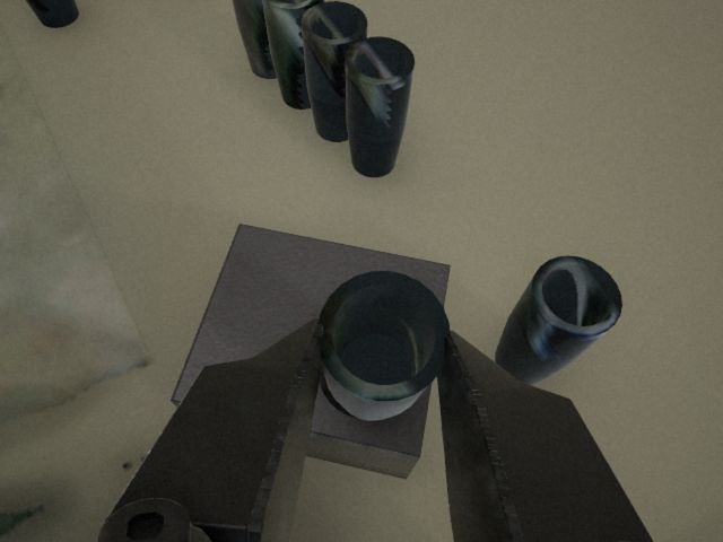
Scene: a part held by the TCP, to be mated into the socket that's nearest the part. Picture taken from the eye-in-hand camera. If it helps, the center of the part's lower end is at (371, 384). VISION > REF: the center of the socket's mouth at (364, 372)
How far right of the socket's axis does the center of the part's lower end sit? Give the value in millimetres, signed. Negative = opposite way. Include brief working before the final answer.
Lower end at (371, 384), socket at (364, 372)
Gap along the axis ≈ 1.3 mm
Pushed straight in, it lands at (371, 385)
Its miss has a component of 7.8 px right
Scale that way ≈ 3.72 px/mm
Offset = 7.8 / 3.72 = 2.1 mm
=> +2.1

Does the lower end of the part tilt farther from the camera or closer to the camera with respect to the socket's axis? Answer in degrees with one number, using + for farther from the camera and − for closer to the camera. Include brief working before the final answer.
If it were straight, the part would be seen about 17° from end-on
It's seen about 10° from end-on
Its tail end leans 17 - 10 = 7° closer to the camera, so its lower end points farther from the camera
=> +7

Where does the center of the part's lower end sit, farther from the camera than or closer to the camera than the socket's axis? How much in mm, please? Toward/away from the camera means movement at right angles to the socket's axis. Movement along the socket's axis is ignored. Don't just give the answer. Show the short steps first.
Lower end at (371, 384), socket at (364, 372)
Gap along the axis ≈ 1.3 mm
Pushed straight in, it lands at (371, 385)
Its miss has a component of 12.6 px closer to the camera
Scale that way ≈ 3.61 px/mm
Offset = 12.6 / 3.61 = 3.5 mm
=> closer, 3.5 mm

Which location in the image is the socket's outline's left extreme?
(319, 367)

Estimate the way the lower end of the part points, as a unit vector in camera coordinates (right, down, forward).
[-0.03, 0.37, 0.93]

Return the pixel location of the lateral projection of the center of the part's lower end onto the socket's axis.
(364, 370)
